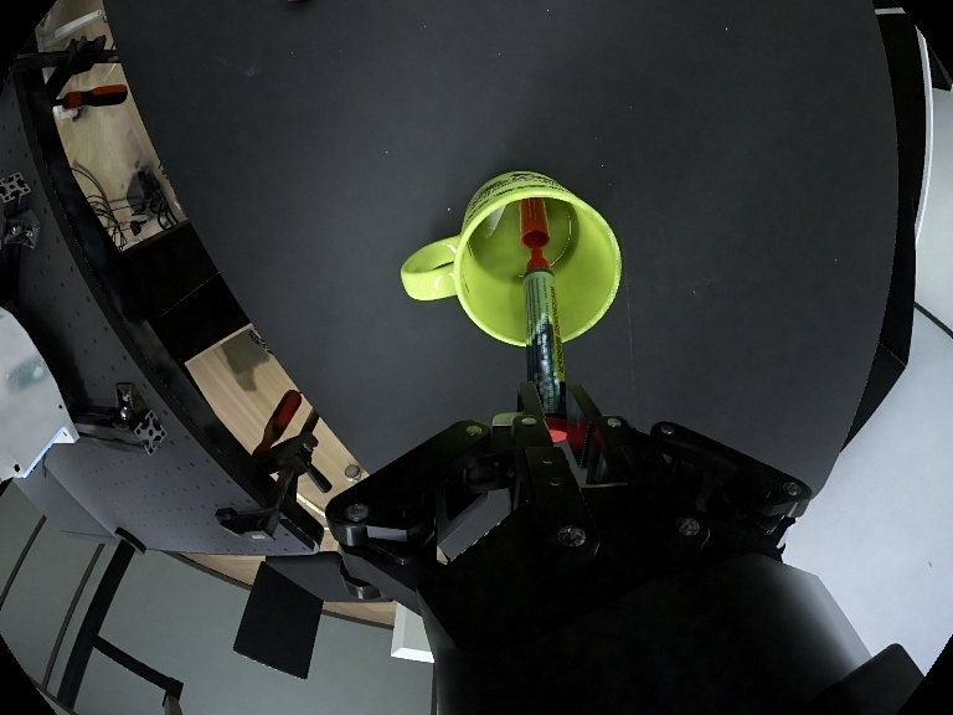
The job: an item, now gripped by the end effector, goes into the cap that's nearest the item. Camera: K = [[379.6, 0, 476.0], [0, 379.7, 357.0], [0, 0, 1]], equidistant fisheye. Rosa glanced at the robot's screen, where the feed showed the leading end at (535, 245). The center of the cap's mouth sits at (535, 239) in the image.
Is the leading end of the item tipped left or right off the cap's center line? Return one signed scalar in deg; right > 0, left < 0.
-1

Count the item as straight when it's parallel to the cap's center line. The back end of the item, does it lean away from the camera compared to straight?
No

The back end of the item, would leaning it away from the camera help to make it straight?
Yes

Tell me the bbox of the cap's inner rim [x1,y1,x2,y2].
[523, 231, 547, 247]

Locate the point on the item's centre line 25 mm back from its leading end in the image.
(538, 275)

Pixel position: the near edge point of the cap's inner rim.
(534, 231)

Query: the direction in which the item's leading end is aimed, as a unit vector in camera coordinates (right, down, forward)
[0.04, -0.85, 0.52]

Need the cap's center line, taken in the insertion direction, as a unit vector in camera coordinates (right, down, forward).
[0.03, -0.91, 0.42]

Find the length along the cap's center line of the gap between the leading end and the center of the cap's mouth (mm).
6.8 mm

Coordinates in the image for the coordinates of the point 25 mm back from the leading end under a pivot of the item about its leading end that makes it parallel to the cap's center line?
(538, 278)

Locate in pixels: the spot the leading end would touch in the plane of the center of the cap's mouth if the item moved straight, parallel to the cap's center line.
(535, 237)
